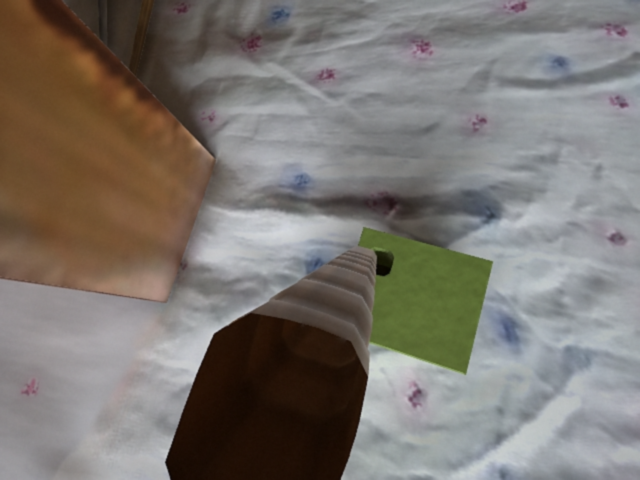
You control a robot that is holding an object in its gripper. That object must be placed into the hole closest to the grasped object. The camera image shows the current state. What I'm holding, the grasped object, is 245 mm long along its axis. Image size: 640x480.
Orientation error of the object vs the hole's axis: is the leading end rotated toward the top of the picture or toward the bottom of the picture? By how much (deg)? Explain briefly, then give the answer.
Leading end at [361, 260]
50 mm back along its center line: [344, 290]
If it were straight, that would be at [338, 192]
The difference has a component of 95.1 px toward the bottom of the picture
At about 7.58 px/mm, that's 95.1 / 7.58 = 12.5 mm
Its top leans asin(12.5 / 50) = 14° that way, so its leading end points toward the top of the picture
Answer: Up, 14°
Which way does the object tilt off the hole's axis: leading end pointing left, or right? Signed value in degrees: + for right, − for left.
-1
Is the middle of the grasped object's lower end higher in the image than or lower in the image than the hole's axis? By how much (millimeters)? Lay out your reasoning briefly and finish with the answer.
Leading end at [361, 260], hole at [379, 261]
Gap along the axis ≈ 15.3 mm
Pushed straight in, it lands at [364, 270]
Its miss has a component of 8.3 px toward the bottom of the picture
Scale that way ≈ 3.41 px/mm
Offset = 8.3 / 3.41 = 2.4 mm
Answer: Lower, 2.4 mm
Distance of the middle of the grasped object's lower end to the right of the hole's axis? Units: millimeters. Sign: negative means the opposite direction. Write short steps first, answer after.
Leading end at [361, 260], hole at [379, 261]
Gap along the axis ≈ 15.3 mm
Pushed straight in, it lands at [364, 270]
Its miss has a component of 15.0 px left
Scale that way ≈ 3.47 px/mm
Offset = 15.0 / 3.47 = 4.3 mm
Answer: -4.3
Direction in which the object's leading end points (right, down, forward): [0.15, -0.02, 0.99]
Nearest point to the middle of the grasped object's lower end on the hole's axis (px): [378, 250]
